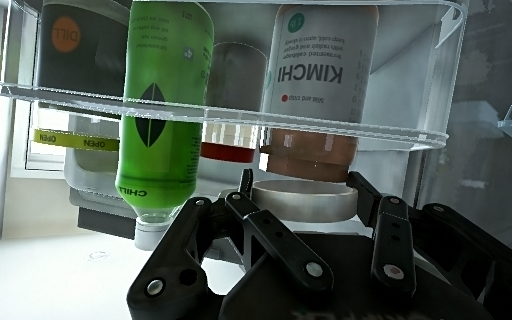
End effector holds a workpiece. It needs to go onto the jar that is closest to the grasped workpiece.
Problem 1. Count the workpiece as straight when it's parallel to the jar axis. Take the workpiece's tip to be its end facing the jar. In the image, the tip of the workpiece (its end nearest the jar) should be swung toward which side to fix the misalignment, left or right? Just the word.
right
